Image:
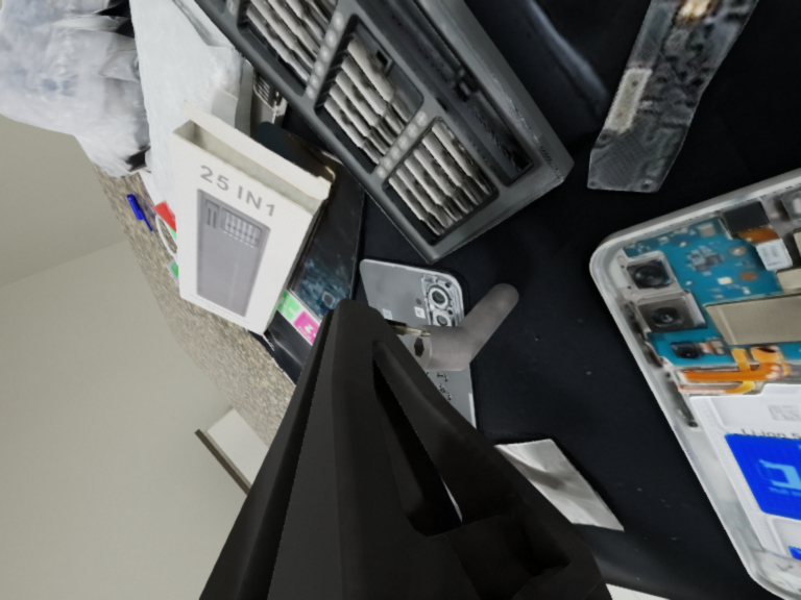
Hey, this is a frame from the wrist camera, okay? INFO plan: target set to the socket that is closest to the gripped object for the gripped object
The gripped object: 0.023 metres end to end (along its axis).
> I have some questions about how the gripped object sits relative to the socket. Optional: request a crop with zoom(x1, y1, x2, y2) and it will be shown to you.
zoom(380, 280, 490, 390)
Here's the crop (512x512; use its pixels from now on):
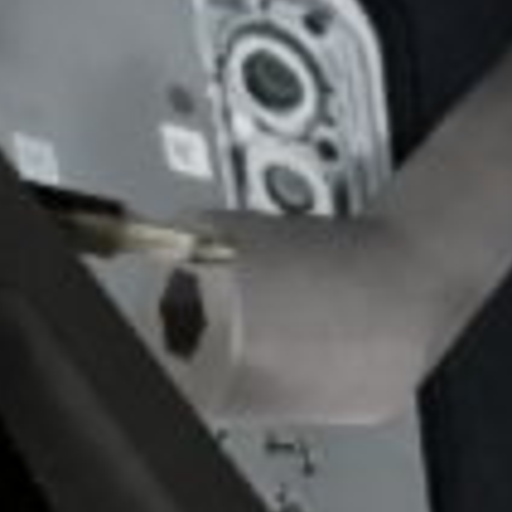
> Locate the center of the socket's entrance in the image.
(182, 314)
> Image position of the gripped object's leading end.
(230, 256)
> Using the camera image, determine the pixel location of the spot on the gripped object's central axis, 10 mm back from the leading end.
(104, 227)
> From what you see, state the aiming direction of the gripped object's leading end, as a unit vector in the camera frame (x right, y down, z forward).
[0.91, 0.23, 0.33]
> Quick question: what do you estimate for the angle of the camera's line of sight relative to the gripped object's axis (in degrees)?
64°
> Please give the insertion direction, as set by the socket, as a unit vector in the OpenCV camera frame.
[0.91, 0.08, 0.42]
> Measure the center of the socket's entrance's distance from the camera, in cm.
12.0 cm
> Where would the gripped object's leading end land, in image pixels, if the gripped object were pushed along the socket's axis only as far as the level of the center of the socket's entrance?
(239, 256)
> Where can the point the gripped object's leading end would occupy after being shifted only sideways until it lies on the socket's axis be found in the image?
(173, 314)
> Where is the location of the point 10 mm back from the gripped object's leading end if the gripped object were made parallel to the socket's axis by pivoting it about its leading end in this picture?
(105, 250)
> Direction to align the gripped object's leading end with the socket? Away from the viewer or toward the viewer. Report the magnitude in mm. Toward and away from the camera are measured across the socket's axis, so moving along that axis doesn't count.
away, 8.5 mm
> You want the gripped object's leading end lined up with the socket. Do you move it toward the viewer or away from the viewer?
away
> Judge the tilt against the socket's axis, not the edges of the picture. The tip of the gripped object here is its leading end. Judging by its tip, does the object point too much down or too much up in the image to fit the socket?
down
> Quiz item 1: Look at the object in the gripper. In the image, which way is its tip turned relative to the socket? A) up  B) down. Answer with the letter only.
B
